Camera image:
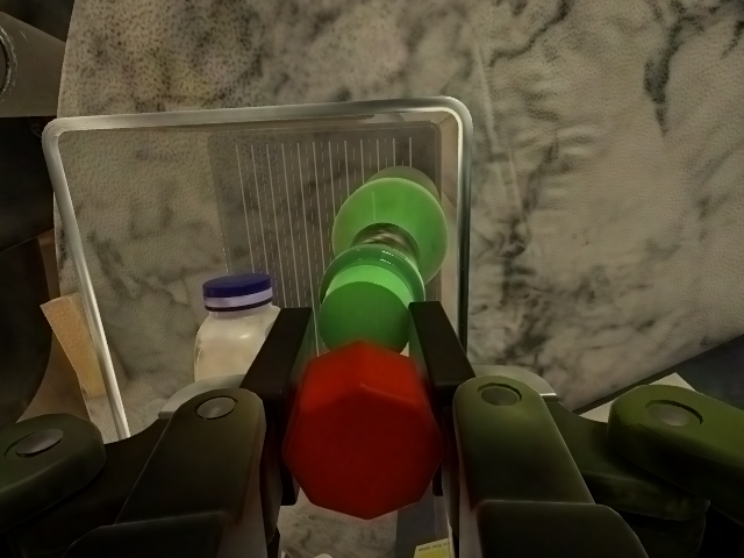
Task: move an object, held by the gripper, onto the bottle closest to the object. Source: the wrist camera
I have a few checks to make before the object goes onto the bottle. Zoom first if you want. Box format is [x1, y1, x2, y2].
[240, 210, 550, 520]
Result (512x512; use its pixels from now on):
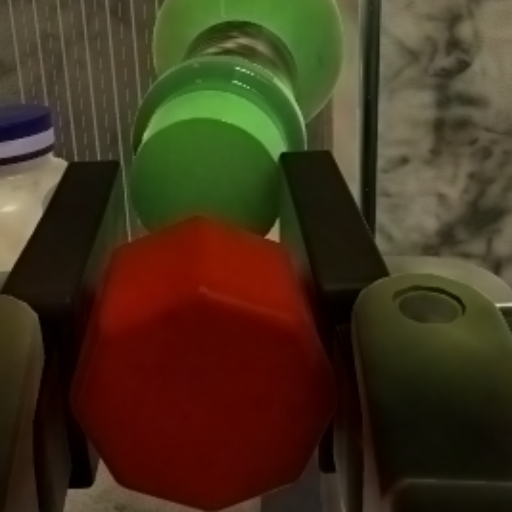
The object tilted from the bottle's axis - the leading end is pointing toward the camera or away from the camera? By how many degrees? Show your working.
If it were straight, the object would be seen about 35° from end-on
It's seen about 33° from end-on
Its tail end leans 35 - 33 = 2° toward the camera, so its leading end points away from the camera
Answer: away, 2°
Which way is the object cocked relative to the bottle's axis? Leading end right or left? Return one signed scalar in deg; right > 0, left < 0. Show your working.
Leading end at (203,323)
10 mm back along its center line: (204,385)
If it were straight, that would be at (189,386)
The difference has a component of 13.5 px right
At about 10.94 px/mm, that's 13.5 / 10.94 = 1.2 mm
Its tail end leans asin(1.2 / 10) = 7° that way, so its leading end points left
Answer: -7
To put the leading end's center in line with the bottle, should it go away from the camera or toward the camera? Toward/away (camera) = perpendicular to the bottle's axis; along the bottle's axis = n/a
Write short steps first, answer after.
Leading end at (203,323), bottle at (205,191)
Gap along the axis ≈ 28.2 mm
Pushed straight on, it lands at (228,207)
Its miss has a component of 9.4 px away from the camera
Scale that way ≈ 6.49 px/mm
Offset = 9.4 / 6.49 = 1.4 mm
Answer: toward
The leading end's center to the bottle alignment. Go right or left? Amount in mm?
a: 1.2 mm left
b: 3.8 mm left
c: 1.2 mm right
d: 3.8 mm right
b
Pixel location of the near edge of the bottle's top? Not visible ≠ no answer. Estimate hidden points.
(223,119)
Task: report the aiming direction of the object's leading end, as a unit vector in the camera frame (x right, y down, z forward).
[-0.02, -0.30, 0.95]
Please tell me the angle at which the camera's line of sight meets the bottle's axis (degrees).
25°
